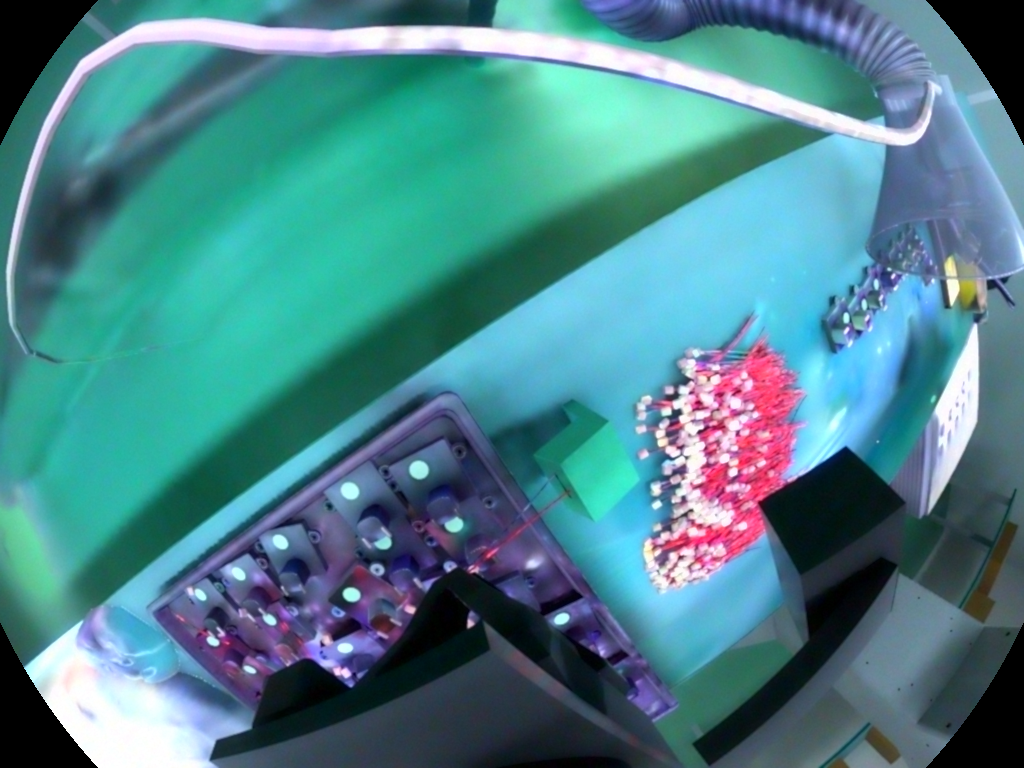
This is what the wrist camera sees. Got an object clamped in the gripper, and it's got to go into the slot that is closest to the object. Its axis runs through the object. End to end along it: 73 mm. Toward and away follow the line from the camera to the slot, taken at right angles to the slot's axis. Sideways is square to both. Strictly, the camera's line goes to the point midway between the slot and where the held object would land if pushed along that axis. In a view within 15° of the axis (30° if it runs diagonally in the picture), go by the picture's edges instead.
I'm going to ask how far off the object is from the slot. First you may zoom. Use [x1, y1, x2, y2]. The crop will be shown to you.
[470, 440, 590, 560]
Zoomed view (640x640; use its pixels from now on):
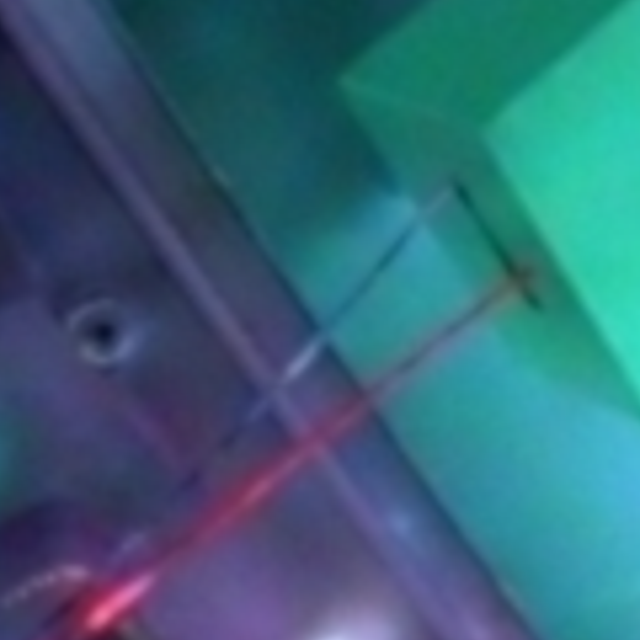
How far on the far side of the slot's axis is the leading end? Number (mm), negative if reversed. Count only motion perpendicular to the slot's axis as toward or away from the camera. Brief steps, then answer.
Leading end at (498, 220), slot at (497, 248)
Gap along the axis ≈ 0.7 mm
Pushed straight in, it lands at (504, 214)
Its miss has a component of 27.8 px nearer to the camera
Scale that way ≈ 3.35 px/mm
Offset = 27.8 / 3.35 = 8.3 mm
Final answer: -8.3
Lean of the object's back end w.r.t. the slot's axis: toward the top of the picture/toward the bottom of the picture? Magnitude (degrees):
3 deg down
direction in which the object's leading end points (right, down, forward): [0.73, -0.59, 0.35]
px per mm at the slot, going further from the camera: 3.2
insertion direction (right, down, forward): [0.77, -0.55, 0.33]
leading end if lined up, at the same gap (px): (491, 253)
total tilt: 3 deg
